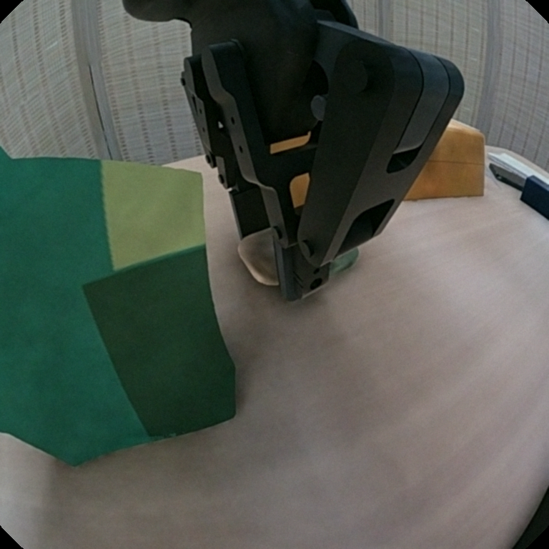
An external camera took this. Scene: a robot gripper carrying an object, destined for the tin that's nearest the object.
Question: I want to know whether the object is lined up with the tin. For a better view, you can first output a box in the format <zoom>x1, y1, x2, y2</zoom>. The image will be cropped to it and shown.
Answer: <zoom>150, 130, 400, 380</zoom>
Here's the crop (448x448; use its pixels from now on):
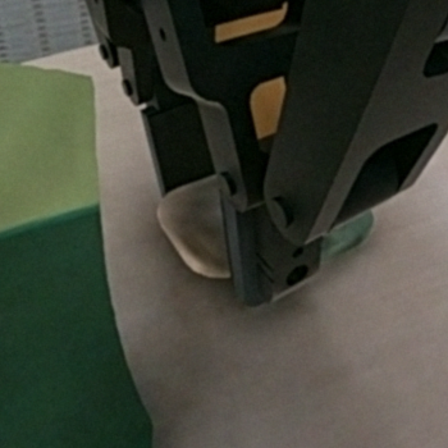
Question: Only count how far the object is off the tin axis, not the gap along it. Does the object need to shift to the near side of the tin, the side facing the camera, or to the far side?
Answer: far
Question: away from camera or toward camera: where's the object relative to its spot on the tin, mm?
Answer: toward camera, 7.0 mm
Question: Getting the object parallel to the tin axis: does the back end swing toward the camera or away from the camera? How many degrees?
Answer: away, 1 degree
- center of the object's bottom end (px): [252, 213]
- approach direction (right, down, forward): [0.04, 0.71, 0.70]
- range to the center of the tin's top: 14.7 cm
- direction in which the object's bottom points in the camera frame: [0.04, 0.70, 0.71]
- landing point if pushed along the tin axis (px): [252, 227]
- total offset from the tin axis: 12.8 mm
